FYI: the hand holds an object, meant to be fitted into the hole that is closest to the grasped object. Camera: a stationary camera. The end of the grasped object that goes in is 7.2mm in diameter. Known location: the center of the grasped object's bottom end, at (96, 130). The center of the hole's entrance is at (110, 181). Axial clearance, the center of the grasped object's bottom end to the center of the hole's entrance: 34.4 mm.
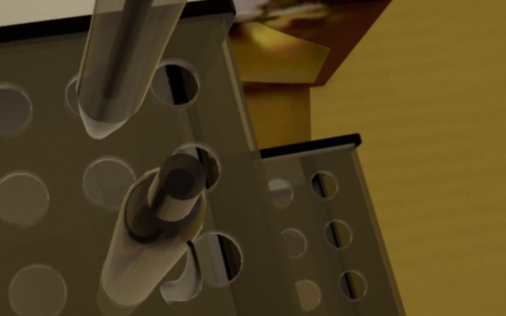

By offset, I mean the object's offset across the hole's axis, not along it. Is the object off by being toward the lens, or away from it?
Toward the lens, 2 mm.

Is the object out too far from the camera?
No

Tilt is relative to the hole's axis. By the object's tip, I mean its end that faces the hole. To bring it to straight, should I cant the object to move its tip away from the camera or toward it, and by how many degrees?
Tip away from the camera, 2°

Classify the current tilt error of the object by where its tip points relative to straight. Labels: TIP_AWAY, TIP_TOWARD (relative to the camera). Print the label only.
TIP_TOWARD

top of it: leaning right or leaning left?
right

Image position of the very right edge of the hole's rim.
(135, 187)

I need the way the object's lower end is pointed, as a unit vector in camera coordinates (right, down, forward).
[-0.18, 0.32, 0.93]

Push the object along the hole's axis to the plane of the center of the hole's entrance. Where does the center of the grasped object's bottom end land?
(87, 187)

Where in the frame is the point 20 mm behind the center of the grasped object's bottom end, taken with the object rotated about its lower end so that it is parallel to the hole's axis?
(104, 84)

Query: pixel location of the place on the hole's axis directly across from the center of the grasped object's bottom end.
(124, 124)
